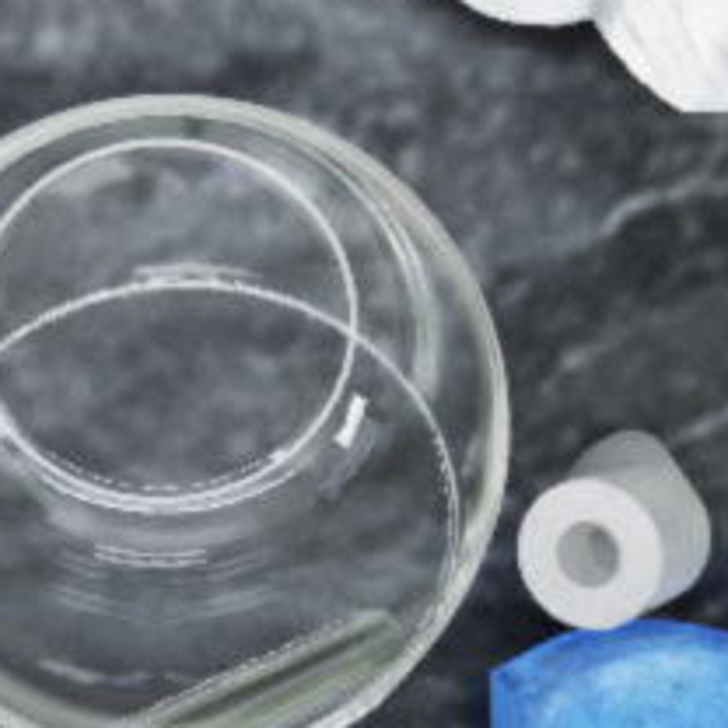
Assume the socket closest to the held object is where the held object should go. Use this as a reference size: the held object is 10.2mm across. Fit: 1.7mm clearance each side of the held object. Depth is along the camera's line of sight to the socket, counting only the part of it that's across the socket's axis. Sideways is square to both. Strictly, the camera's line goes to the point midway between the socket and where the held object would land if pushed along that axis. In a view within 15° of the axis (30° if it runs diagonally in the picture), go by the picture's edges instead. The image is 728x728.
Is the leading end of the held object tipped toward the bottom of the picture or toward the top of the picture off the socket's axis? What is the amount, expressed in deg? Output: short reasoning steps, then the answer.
Leading end at (378, 639)
30 mm back along its center line: (282, 687)
If it were straight, that would be at (280, 680)
The difference has a component of 7.4 px toward the bottom of the picture
At about 7.17 px/mm, that's 7.4 / 7.17 = 1.0 mm
Its tail end leans asin(1.0 / 30) = 2° that way, so its leading end points toward the top of the picture
Final answer: Up, 2°

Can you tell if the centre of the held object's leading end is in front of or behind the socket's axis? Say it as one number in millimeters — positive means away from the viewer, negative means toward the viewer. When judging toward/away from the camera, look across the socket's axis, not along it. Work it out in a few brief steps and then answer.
Leading end at (378, 639), socket at (588, 554)
Gap along the axis ≈ 94.4 mm
Pushed straight in, it lands at (595, 550)
Its miss has a component of 8.5 px toward the viewer
Scale that way ≈ 4.66 px/mm
Offset = 8.5 / 4.66 = 1.8 mm
Final answer: -1.8

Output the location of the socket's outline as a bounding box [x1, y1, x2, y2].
[556, 521, 620, 588]

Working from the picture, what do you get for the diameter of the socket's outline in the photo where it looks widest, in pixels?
68 px

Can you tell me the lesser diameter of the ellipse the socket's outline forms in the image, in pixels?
63 px

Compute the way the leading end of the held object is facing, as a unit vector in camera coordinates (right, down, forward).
[0.52, -0.12, 0.85]

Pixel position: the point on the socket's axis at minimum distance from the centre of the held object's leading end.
(369, 645)
